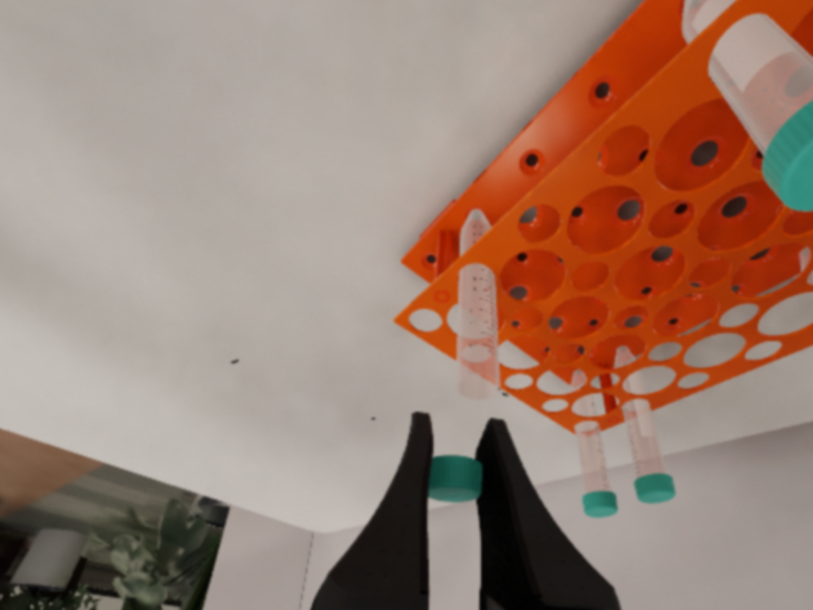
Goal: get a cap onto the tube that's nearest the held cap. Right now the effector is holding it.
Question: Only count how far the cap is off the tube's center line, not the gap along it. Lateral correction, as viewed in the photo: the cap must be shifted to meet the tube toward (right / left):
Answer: Right
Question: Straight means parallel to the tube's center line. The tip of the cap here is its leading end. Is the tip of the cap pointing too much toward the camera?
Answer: Yes
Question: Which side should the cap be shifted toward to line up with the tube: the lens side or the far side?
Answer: the lens side
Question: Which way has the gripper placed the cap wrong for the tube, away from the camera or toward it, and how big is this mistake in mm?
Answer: Away from the camera, 7 mm.
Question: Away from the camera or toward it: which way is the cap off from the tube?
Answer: away
